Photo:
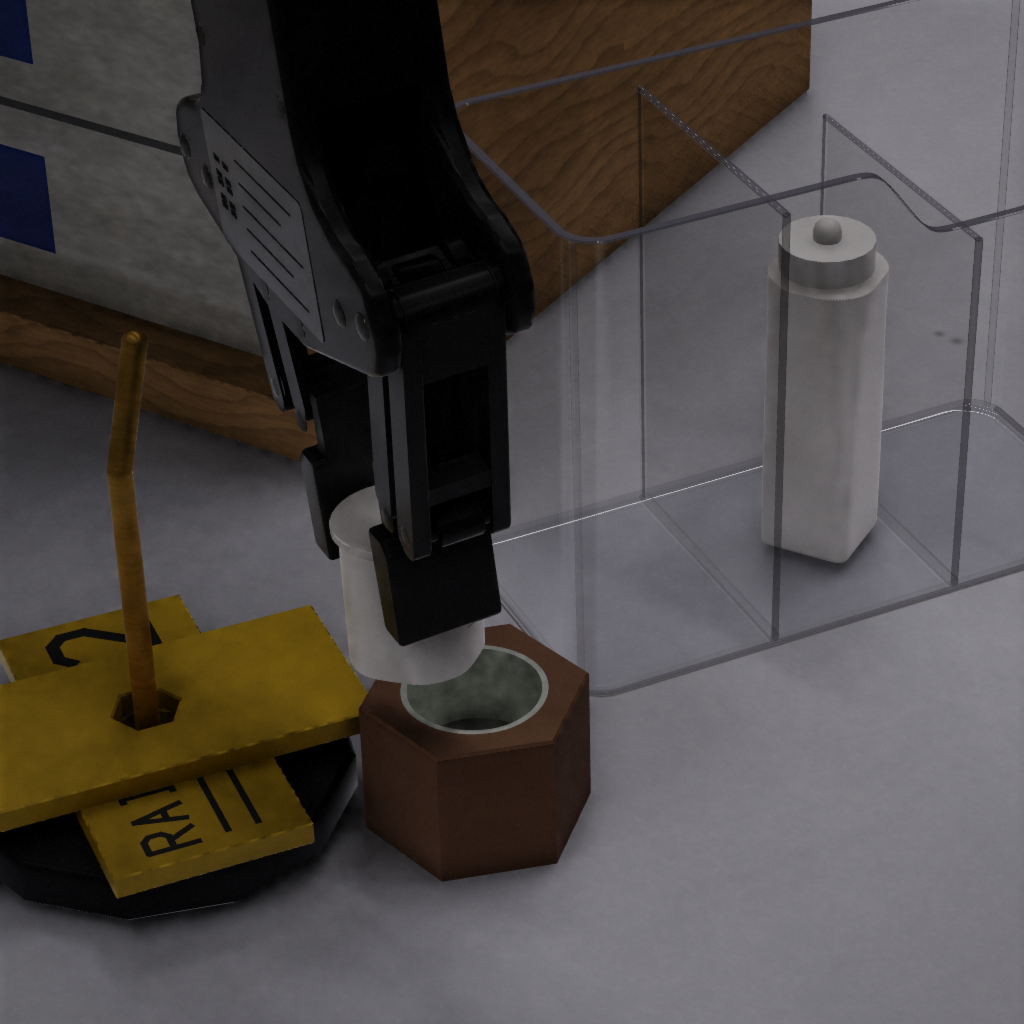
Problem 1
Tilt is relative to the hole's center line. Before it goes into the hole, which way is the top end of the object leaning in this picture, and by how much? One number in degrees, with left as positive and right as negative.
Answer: 2°
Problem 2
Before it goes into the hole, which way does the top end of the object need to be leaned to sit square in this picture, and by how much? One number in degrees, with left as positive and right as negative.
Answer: -2°
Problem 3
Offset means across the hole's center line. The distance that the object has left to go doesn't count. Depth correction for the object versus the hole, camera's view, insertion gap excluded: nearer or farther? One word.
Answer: farther
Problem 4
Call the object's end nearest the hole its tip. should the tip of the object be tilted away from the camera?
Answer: yes
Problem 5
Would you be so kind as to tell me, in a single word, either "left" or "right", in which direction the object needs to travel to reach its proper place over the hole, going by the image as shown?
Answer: right
